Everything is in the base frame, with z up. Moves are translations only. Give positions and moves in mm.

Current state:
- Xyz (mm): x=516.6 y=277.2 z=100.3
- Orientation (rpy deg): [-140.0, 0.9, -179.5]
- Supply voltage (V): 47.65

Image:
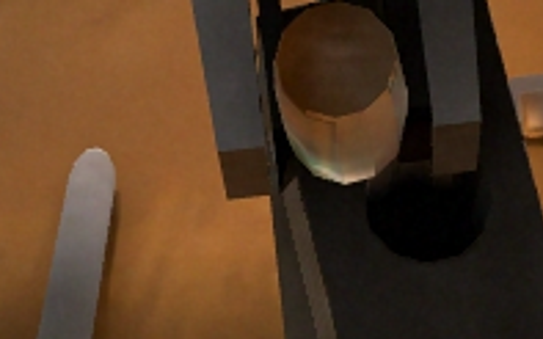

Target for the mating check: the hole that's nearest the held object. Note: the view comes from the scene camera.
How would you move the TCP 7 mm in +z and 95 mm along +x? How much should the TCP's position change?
x=95.0 y=0.0 z=7.0
